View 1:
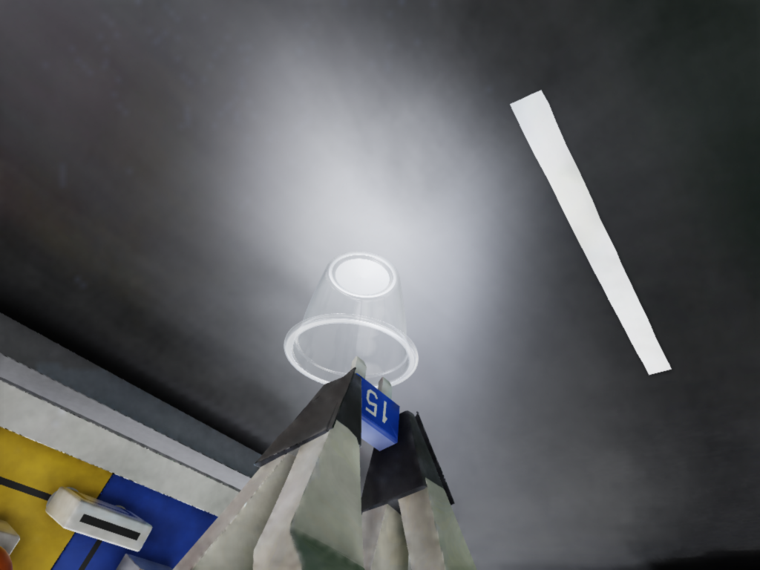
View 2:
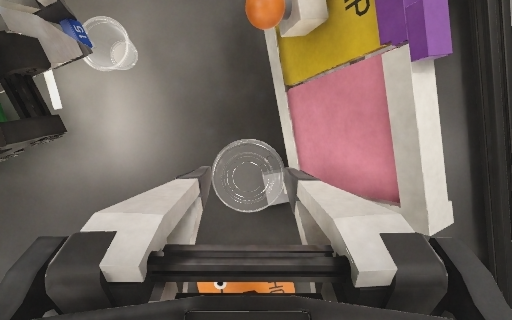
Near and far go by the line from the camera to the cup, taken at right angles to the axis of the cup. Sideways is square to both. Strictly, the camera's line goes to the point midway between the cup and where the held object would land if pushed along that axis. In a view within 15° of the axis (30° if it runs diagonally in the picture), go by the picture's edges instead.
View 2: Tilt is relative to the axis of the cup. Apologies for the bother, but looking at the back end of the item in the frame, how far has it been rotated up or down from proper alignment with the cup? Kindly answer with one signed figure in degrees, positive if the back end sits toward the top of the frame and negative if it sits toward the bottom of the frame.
-12°

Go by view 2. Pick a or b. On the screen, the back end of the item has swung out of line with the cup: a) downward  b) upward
a

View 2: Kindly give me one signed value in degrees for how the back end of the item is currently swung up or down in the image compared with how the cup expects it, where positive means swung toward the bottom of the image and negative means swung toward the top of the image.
+12°

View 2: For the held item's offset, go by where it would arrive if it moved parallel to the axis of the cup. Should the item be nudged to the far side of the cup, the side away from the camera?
No
